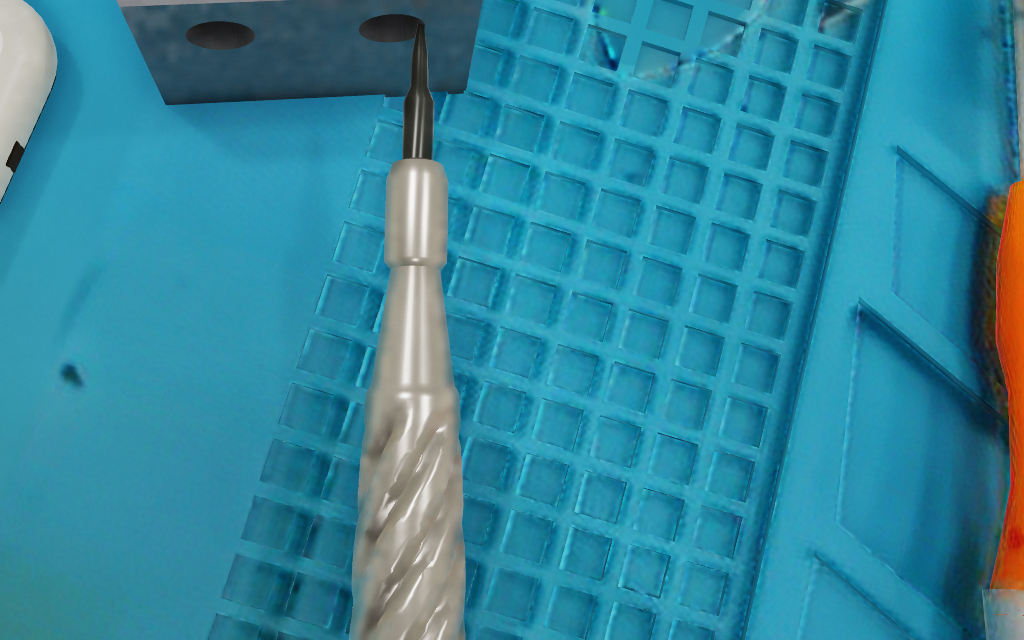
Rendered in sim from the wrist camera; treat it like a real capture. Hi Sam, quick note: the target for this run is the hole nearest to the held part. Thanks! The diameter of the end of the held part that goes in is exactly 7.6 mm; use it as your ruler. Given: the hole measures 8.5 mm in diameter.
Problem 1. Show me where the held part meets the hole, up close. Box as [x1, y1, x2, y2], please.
[230, 0, 560, 330]
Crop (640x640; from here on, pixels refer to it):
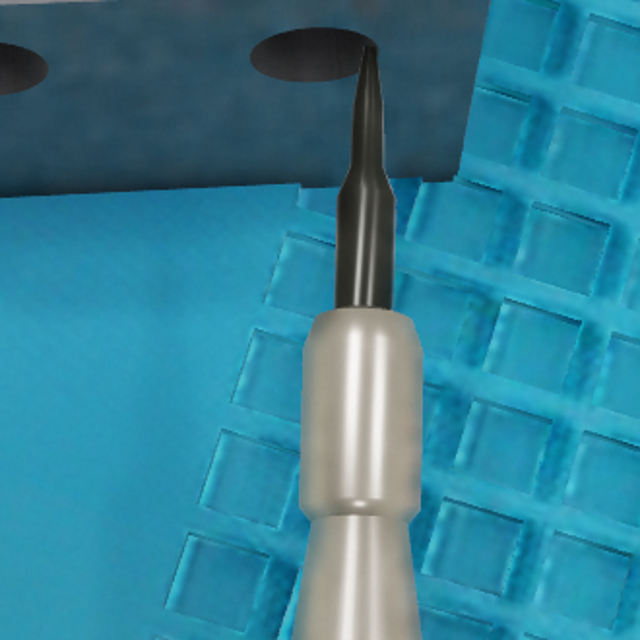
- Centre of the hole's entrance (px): (314, 55)
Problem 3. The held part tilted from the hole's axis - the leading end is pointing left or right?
Right
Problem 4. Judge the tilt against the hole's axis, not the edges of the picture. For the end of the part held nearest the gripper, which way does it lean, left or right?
left
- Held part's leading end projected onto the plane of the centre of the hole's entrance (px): (368, 31)
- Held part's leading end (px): (369, 47)
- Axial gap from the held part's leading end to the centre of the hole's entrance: 1 mm
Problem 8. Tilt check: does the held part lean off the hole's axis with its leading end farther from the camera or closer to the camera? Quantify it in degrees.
Closer, 3°
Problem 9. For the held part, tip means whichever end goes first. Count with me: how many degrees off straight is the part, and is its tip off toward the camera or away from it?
3 degrees, toward the camera.
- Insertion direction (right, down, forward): [-0.09, -0.98, 0.18]
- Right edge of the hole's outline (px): (379, 51)
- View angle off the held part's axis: 69°
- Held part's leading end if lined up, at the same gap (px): (315, 71)
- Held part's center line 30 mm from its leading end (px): (359, 508)
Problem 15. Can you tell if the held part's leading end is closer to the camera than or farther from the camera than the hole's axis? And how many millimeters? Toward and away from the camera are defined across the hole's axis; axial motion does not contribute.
Closer, 3 mm
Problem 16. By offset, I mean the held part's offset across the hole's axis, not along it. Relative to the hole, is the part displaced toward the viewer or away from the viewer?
Toward the viewer
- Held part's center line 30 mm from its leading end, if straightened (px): (408, 501)
